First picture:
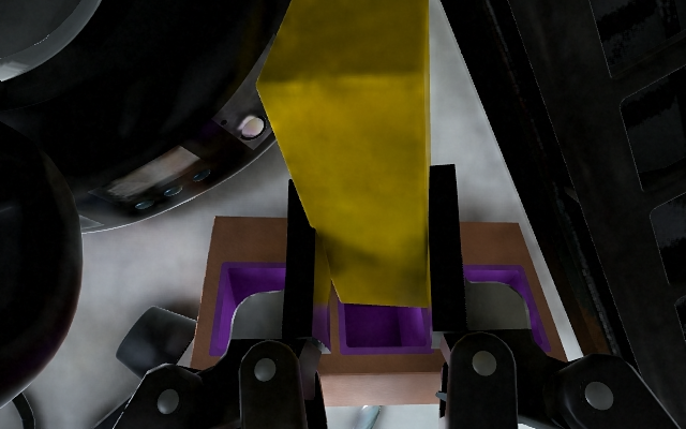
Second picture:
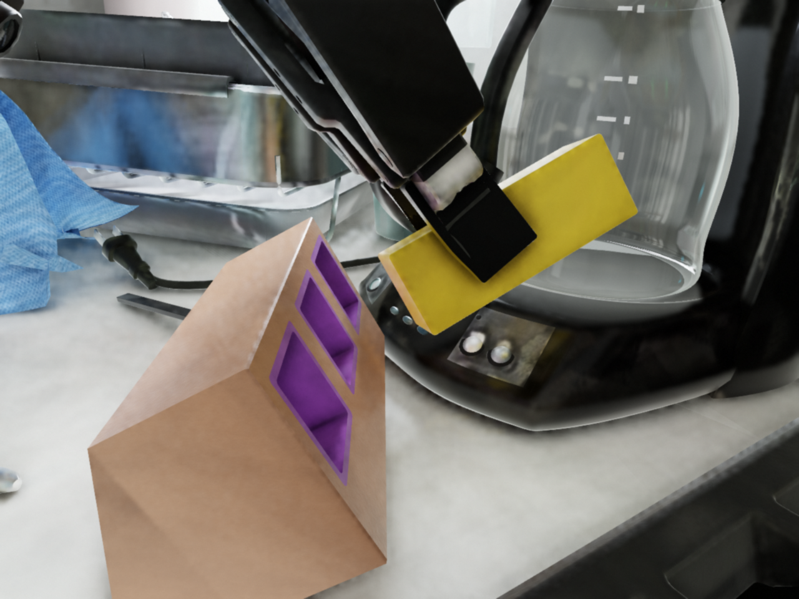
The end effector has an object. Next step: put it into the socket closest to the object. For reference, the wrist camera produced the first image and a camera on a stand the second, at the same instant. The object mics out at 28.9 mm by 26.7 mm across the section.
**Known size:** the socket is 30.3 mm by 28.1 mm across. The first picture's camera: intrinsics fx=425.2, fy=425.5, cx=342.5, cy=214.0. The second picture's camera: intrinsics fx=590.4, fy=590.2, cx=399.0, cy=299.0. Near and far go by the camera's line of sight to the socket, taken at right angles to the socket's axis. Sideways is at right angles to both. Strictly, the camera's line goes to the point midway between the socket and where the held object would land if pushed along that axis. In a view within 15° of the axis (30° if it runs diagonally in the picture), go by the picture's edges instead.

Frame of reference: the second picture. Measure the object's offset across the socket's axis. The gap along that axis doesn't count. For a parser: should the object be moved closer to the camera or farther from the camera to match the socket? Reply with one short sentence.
It should be moved closer to the camera.
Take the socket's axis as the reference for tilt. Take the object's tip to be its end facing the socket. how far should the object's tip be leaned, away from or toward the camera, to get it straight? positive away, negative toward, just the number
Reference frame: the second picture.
+15°
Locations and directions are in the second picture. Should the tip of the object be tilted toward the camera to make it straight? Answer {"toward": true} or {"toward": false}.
{"toward": false}
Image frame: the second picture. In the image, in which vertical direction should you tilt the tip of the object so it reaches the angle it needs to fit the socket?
Up
